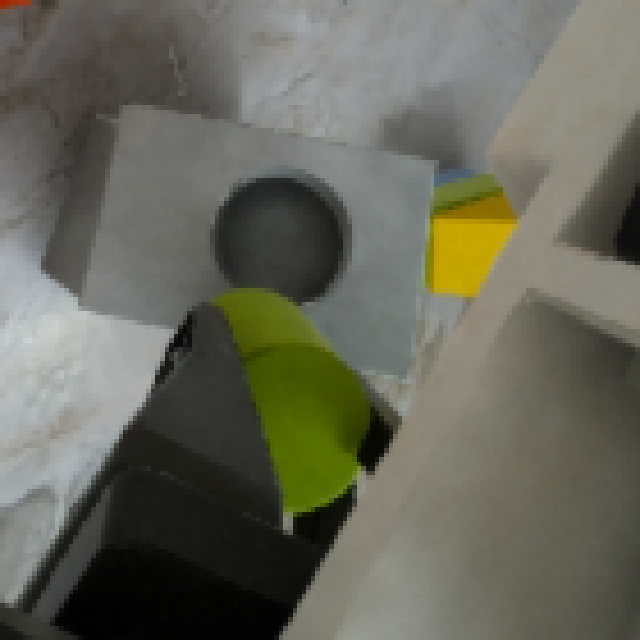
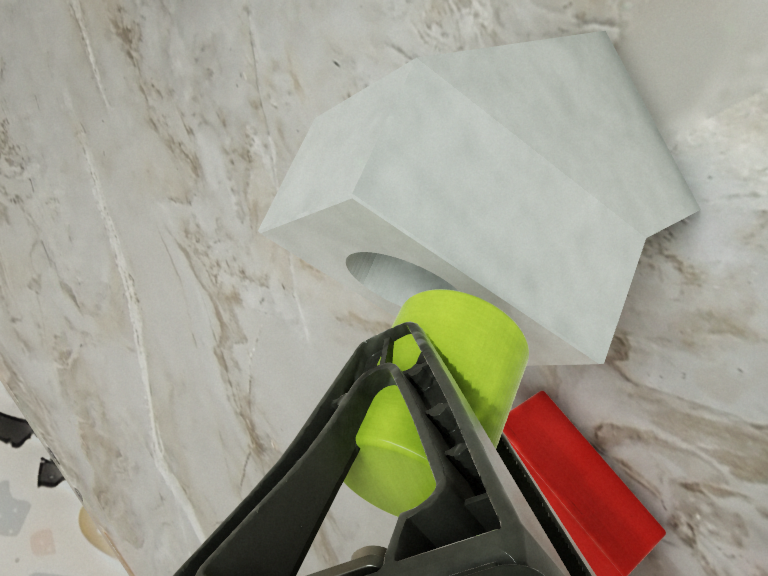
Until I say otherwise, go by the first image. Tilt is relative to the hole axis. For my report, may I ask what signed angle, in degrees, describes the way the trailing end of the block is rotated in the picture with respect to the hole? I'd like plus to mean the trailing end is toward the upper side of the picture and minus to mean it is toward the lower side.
-16°

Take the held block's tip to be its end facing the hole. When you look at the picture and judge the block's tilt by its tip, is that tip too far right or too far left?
The tip is too far left.

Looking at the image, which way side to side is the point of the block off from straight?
Left

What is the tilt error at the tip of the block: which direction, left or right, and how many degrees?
Left, 7°

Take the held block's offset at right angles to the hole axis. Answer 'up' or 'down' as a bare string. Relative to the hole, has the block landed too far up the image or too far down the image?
down

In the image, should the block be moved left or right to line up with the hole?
Right

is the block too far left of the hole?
yes
